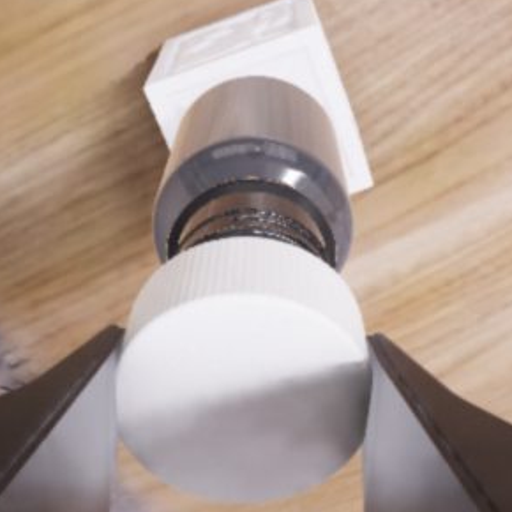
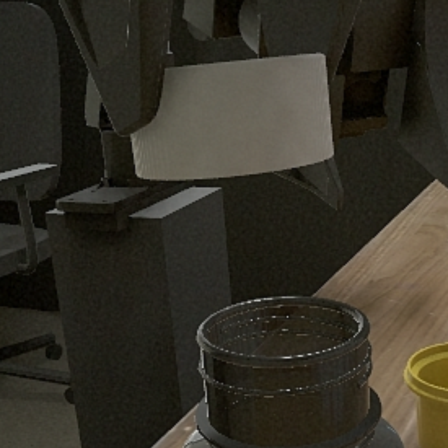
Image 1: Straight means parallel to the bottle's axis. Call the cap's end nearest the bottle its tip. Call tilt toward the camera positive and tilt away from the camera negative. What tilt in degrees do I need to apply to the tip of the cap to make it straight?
+4°

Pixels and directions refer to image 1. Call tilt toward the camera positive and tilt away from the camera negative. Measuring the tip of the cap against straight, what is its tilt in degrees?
-4°

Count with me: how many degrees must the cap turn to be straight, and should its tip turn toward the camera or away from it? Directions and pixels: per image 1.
4 degrees, toward the camera.

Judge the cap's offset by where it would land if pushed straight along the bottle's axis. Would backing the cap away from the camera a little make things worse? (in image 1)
No

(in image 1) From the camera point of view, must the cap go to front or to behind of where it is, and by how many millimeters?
To behind, 12 mm
